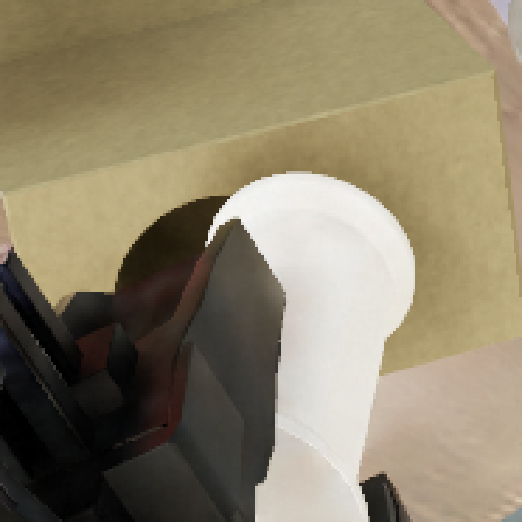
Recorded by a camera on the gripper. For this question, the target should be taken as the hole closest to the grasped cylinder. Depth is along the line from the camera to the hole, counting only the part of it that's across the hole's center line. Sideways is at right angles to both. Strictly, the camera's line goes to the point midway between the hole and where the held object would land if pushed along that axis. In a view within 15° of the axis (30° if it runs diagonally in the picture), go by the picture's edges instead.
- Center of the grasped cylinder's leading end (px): (310, 262)
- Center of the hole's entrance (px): (215, 291)
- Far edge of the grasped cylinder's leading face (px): (348, 347)
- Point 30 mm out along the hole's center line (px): (261, 401)
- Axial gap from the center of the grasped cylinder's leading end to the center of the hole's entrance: 12 mm
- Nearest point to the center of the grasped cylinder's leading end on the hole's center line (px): (232, 330)
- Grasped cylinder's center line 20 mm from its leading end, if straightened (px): (350, 334)
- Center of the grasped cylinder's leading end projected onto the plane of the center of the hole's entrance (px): (290, 226)

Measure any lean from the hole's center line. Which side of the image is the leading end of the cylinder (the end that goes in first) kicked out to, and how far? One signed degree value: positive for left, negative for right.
-26°

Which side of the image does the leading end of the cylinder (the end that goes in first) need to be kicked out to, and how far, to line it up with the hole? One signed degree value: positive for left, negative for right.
26°

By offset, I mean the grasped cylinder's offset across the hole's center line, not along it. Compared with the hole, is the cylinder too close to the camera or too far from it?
Too close
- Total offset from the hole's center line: 15 mm
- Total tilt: 26°
